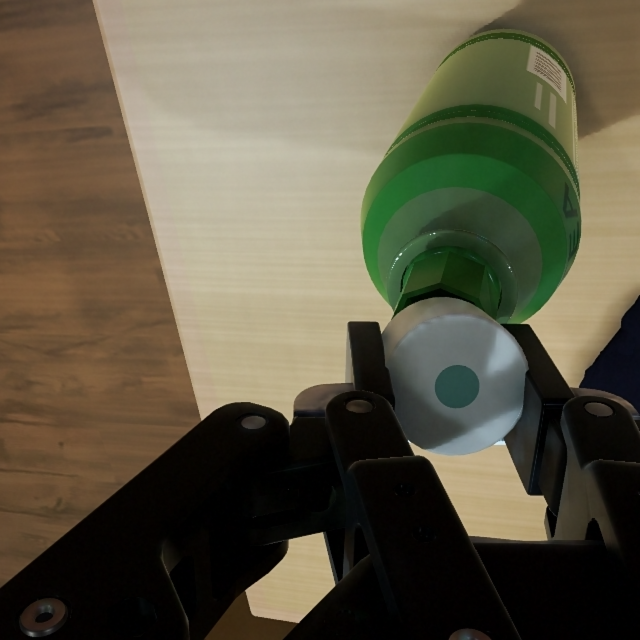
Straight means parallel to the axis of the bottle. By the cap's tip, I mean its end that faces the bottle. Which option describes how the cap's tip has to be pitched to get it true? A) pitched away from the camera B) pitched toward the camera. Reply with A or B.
B
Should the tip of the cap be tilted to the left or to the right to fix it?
The tip should be tilted to the right.
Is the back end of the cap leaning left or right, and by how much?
Right, 13°
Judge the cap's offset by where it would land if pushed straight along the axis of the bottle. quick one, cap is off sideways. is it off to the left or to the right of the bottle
to the right
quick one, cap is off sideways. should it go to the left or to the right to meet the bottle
to the left
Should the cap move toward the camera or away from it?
toward
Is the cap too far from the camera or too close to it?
Too far from the camera, by 2.4 mm.
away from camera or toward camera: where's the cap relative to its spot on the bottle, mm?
away from camera, 2.4 mm
